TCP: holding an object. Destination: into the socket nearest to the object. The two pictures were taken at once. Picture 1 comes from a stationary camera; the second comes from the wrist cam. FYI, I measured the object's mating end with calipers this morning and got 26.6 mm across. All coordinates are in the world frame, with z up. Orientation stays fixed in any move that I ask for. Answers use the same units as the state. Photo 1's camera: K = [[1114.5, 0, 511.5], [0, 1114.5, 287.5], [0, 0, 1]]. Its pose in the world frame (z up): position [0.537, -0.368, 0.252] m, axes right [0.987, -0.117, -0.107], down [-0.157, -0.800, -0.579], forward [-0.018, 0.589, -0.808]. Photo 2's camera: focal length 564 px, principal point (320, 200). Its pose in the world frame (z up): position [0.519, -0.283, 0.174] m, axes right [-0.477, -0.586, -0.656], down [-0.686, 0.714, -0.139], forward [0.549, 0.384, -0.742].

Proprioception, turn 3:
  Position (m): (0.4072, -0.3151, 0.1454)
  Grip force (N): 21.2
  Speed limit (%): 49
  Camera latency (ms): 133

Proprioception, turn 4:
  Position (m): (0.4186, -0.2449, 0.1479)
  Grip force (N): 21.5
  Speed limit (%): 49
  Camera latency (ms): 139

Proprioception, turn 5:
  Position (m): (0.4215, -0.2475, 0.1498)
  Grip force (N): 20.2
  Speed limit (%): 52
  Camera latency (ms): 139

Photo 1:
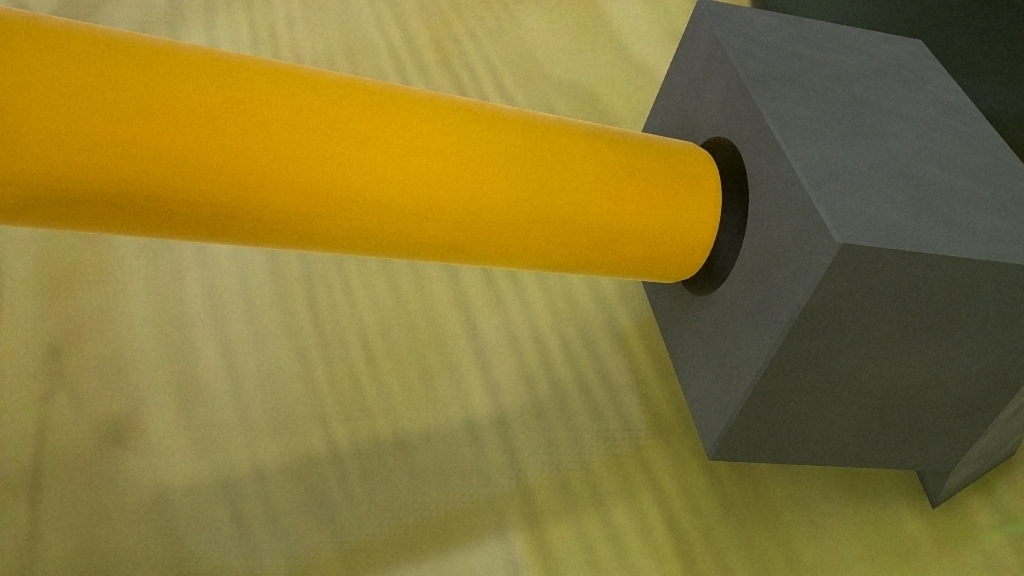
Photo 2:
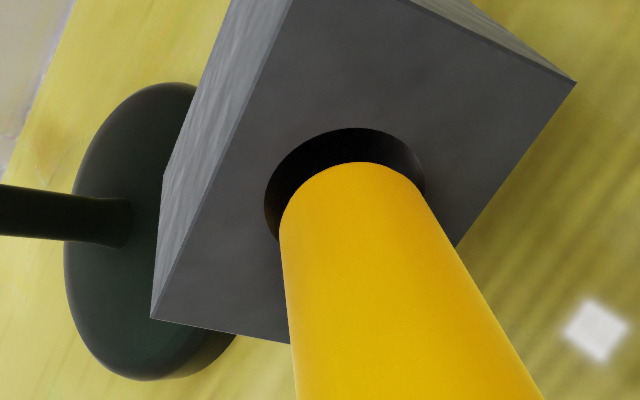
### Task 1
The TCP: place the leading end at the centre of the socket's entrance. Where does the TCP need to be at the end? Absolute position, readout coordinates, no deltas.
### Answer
(0.4238, -0.2492, 0.1508)
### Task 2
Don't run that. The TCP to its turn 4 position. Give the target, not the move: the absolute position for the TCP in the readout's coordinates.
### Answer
(0.4186, -0.2449, 0.1479)
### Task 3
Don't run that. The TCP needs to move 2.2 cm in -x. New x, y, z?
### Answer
(0.3995, -0.2475, 0.1498)
